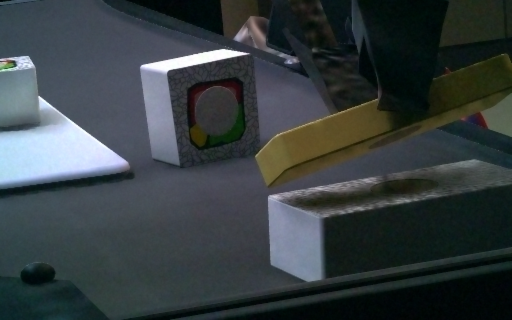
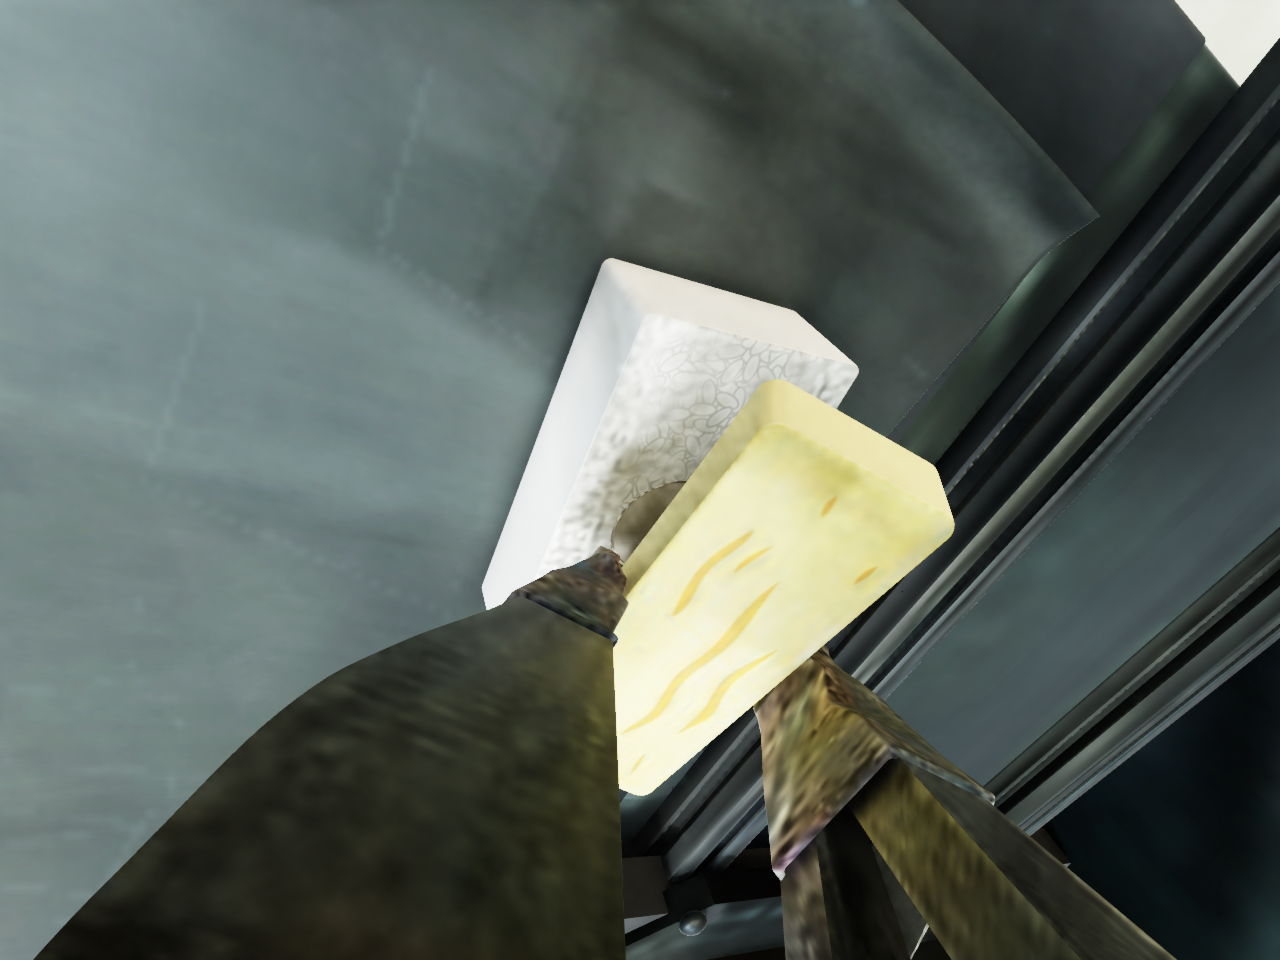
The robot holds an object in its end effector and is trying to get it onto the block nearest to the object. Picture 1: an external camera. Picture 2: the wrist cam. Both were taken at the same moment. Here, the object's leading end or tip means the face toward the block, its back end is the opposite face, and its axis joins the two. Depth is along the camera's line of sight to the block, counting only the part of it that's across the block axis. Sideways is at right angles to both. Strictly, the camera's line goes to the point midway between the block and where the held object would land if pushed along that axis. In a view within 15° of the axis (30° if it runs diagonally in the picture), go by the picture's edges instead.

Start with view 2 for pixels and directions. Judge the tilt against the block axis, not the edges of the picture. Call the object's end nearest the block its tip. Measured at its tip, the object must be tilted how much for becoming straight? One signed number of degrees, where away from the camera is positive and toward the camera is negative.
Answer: -11°
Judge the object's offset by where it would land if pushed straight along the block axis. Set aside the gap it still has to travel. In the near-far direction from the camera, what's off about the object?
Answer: It's too far from the camera.
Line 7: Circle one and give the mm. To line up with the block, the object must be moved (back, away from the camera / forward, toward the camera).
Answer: Forward, toward the camera, 1.3 mm
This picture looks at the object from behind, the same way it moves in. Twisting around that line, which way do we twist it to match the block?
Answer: Counterclockwise.
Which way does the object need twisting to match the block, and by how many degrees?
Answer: Counterclockwise, 5°
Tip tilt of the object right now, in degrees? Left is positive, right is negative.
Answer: -24°
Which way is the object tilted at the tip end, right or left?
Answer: Right
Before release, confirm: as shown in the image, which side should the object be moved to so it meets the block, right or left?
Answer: Right
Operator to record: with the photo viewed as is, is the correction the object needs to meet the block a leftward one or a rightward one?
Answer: Rightward
